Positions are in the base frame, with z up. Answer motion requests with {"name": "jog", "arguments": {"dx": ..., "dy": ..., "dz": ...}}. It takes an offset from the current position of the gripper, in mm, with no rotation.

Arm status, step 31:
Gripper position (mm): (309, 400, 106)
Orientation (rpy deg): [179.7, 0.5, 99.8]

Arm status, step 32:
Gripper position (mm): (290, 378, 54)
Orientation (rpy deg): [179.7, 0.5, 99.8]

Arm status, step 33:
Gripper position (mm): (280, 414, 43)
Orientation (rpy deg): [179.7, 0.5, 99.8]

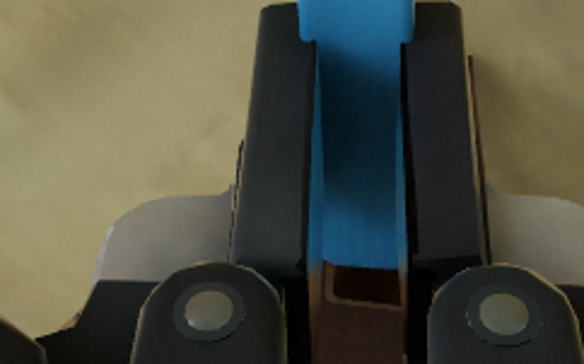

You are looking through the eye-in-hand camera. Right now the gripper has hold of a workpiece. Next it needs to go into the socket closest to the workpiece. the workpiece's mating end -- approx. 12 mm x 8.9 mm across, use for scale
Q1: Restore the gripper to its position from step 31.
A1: {"name": "jog", "arguments": {"dx": 29, "dy": -14, "dz": 63}}
